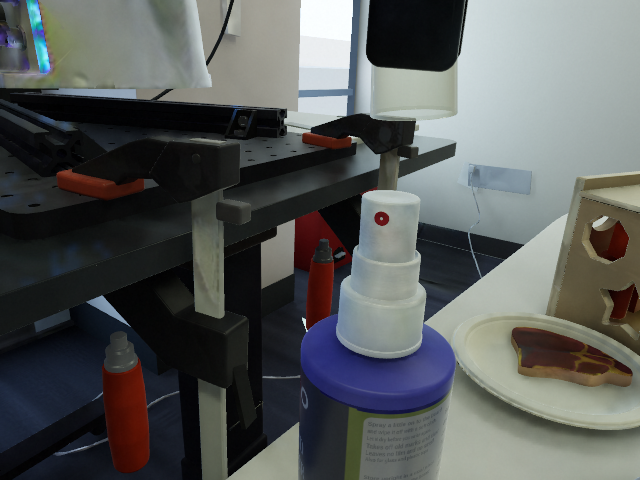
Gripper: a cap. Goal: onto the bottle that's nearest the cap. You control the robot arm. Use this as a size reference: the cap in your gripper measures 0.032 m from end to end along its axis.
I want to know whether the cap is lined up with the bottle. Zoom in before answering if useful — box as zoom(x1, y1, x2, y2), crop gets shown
zoom(280, 20, 500, 240)
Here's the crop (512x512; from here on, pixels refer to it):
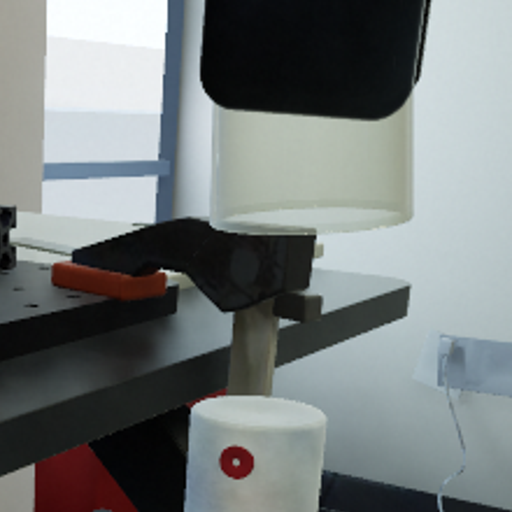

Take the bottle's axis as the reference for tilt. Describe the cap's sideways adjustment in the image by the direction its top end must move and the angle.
Right, 5°

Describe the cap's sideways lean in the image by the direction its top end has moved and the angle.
Left, 5°

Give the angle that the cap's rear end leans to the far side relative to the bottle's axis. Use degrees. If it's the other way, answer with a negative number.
-3

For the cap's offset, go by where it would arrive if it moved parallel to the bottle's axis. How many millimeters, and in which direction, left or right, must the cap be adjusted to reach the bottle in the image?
4.0 mm, left

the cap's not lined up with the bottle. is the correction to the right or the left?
to the left
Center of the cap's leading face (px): (309, 220)
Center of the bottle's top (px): (259, 409)
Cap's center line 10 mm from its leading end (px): (310, 134)
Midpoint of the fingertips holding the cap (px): (309, 99)
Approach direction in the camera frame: [-0.04, 0.94, 0.34]
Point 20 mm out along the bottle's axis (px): (273, 249)
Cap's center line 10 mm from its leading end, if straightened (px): (318, 134)
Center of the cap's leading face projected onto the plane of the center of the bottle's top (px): (290, 406)
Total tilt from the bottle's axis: 6°
